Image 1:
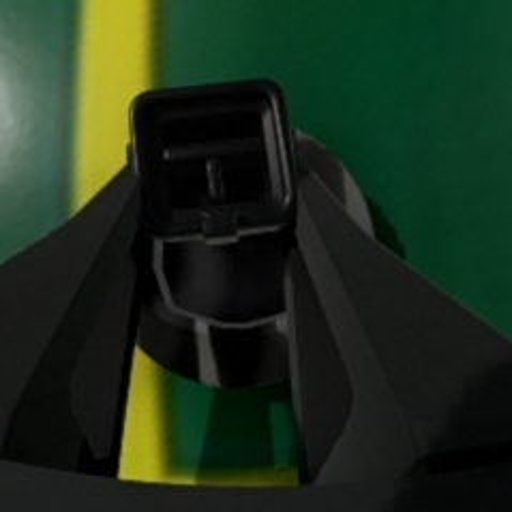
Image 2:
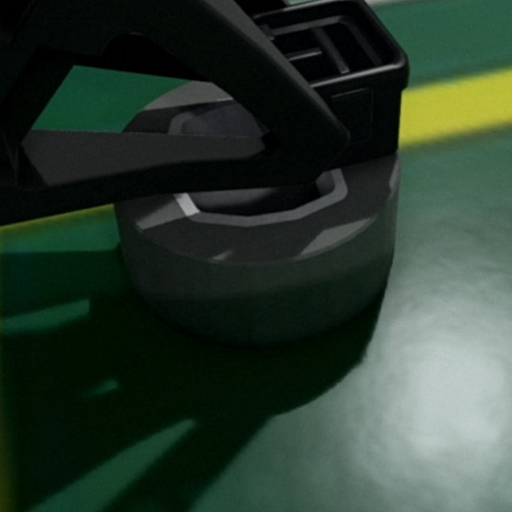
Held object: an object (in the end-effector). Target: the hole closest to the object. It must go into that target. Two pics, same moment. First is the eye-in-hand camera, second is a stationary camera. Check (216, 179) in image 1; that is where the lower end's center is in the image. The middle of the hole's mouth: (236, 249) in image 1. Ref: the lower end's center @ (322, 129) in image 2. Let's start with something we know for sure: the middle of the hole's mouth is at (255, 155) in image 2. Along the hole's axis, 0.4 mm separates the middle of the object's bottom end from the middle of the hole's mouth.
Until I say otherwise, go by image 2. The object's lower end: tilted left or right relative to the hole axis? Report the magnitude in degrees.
0.2° right

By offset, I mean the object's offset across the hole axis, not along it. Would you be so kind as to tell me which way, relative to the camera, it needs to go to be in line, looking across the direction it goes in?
Toward the camera

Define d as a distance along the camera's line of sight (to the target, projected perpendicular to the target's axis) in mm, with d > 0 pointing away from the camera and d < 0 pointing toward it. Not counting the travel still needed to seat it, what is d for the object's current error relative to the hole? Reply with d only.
7

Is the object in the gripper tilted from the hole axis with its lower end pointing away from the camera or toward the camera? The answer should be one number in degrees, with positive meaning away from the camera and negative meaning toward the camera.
-0.9

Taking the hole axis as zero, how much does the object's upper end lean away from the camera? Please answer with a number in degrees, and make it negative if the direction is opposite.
0.9

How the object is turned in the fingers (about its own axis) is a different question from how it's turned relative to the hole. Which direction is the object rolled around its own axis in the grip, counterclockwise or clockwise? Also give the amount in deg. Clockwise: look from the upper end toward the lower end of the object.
9.0° counterclockwise
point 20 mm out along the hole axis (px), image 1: (237, 242)
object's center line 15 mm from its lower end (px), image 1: (213, 164)
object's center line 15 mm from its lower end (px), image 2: (322, 73)
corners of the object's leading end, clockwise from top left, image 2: (245, 106), (353, 81), (402, 154), (286, 183)
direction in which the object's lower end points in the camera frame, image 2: [-0.01, 0.76, 0.65]
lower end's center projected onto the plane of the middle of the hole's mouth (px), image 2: (321, 131)
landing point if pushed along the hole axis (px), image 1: (216, 179)
